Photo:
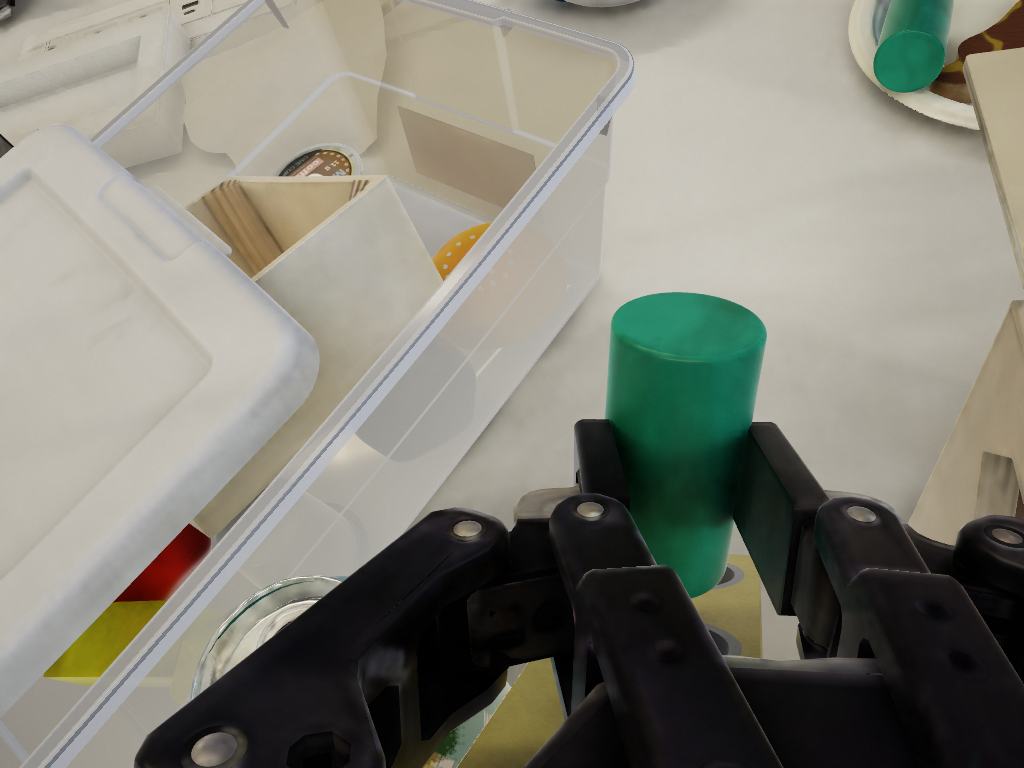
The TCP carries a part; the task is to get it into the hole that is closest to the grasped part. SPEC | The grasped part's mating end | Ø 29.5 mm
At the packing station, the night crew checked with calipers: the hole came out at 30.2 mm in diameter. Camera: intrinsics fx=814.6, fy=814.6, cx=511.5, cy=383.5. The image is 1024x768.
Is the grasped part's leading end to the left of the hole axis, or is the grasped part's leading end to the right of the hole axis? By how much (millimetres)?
0.7 mm right
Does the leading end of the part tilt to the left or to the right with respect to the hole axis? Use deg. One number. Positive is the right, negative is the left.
-6
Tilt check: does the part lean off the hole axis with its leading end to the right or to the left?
left
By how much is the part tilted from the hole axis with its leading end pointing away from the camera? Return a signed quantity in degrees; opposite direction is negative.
27
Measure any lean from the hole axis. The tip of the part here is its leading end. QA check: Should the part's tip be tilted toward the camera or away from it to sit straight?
The tip should be tilted 27° toward the camera.
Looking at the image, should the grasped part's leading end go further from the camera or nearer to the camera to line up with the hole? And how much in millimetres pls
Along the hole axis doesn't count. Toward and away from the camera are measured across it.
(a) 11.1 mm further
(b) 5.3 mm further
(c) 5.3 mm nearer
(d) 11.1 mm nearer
c
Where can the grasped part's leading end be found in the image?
(660, 556)
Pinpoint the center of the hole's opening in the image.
(659, 643)
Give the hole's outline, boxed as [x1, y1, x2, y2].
[591, 620, 729, 671]
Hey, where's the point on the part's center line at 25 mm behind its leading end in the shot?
(670, 467)
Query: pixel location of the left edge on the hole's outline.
(591, 641)
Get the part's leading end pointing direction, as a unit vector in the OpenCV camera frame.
[0.01, 0.86, 0.51]
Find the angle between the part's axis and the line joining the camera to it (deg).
48
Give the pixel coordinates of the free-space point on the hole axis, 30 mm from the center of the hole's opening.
(656, 511)
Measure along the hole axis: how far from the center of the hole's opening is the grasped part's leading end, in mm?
18.5 mm
